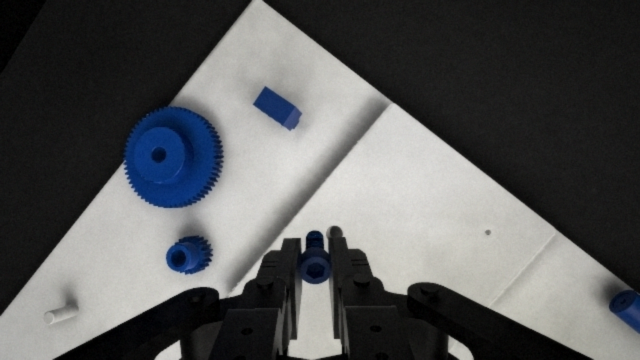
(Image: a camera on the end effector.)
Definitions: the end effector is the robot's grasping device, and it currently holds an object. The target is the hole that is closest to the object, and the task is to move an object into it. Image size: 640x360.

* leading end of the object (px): (314, 237)
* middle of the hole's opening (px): (334, 233)
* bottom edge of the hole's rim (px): (334, 242)
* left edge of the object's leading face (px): (305, 238)
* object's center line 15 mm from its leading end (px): (314, 254)
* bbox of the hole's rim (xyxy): [326, 225, 342, 242]
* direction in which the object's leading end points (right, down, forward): [-0.02, -0.32, 0.95]
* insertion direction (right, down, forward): [0.18, 0.07, 0.98]
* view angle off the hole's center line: 9°
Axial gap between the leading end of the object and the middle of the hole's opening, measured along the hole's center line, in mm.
Can't tell exactly when looking along the axis: probably 26 to 48 mm. A look from the side would settle it.
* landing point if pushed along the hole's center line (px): (326, 233)
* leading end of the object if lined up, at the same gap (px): (323, 238)
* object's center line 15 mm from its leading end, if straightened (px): (307, 240)
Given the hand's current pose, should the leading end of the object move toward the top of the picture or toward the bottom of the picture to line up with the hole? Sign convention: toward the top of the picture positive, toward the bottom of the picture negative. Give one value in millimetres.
0
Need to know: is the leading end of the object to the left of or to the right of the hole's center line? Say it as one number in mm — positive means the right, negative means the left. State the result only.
-4
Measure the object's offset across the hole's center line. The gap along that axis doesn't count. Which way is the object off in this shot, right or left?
It's off to the left.
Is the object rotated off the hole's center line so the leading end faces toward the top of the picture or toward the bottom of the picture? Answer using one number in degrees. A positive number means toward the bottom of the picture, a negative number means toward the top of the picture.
-22
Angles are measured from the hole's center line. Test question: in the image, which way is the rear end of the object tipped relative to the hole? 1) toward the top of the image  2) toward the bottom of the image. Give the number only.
2
